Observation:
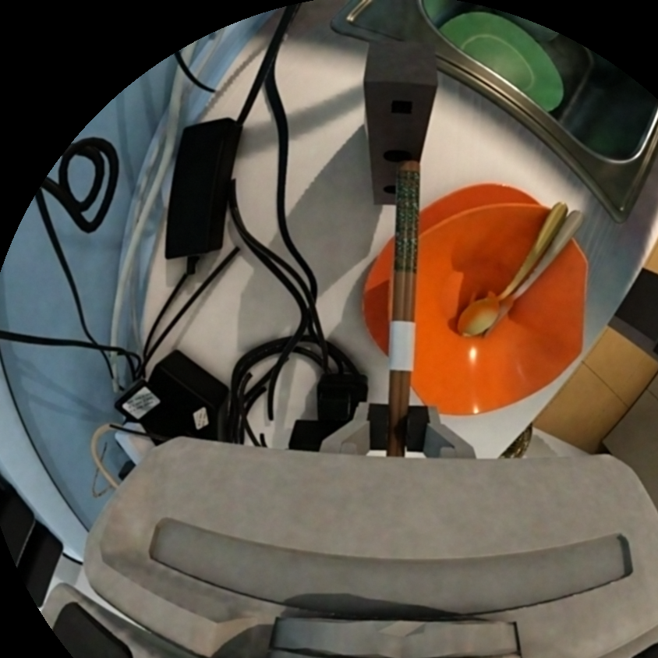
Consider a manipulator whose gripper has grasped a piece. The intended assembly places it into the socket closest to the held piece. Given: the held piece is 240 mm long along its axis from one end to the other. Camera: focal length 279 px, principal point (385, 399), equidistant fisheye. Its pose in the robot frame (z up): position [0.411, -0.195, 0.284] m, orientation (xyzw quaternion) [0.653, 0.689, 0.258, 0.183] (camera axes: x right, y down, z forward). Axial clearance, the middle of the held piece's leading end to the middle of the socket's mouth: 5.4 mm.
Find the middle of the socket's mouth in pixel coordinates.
(397, 156)
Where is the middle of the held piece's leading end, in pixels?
(408, 165)
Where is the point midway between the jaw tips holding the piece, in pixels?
(397, 413)
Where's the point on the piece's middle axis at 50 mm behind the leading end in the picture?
(406, 233)
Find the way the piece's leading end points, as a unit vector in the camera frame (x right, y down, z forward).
[0.05, -0.99, -0.10]
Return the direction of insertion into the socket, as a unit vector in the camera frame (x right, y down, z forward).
[0.04, -0.97, -0.23]
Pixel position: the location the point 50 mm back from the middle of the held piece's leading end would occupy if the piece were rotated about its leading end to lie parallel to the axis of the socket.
(406, 238)
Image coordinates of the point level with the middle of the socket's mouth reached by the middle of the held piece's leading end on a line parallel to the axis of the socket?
(409, 158)
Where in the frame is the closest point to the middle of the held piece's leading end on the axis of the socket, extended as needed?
(397, 163)
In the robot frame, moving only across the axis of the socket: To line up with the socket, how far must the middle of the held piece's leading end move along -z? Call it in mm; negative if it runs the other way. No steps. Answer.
-0.6
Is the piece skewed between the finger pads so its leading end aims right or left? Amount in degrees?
Right, 1 deg
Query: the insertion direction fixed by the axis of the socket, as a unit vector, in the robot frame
[-0.92, 0.00, -0.39]
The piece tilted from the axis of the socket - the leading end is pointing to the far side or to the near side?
Far side
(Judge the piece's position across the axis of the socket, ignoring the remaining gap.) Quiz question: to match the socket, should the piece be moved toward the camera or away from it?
Toward it
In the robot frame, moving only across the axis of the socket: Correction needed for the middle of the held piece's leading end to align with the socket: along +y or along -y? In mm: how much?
-y, 6.8 mm
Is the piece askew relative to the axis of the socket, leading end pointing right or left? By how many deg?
0 deg
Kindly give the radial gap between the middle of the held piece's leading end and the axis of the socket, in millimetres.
6.9 mm
